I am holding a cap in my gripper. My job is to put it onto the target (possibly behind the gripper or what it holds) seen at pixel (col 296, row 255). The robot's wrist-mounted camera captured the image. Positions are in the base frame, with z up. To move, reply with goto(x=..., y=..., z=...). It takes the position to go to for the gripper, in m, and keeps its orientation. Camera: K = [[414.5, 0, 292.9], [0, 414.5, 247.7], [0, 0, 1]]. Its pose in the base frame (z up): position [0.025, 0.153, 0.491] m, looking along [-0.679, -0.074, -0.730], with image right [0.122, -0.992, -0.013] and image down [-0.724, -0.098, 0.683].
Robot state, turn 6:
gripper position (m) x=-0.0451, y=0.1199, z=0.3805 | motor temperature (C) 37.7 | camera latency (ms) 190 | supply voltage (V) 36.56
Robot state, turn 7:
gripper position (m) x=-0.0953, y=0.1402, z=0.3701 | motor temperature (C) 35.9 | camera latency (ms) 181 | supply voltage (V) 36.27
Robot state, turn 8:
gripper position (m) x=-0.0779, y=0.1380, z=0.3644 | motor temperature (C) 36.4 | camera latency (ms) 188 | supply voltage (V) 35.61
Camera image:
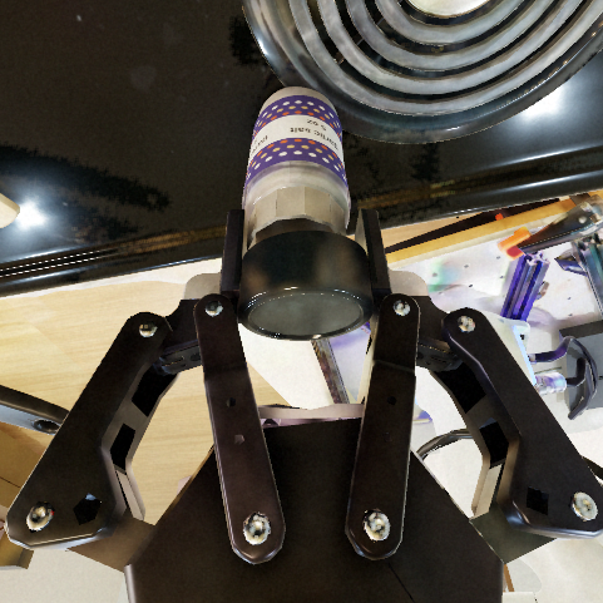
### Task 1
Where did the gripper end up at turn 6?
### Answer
x=-0.0451, y=0.1199, z=0.3805
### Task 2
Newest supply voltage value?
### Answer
35.61 V
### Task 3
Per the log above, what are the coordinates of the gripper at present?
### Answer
x=-0.0779, y=0.1380, z=0.3644
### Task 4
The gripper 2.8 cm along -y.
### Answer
goto(x=-0.0779, y=0.1100, z=0.3644)
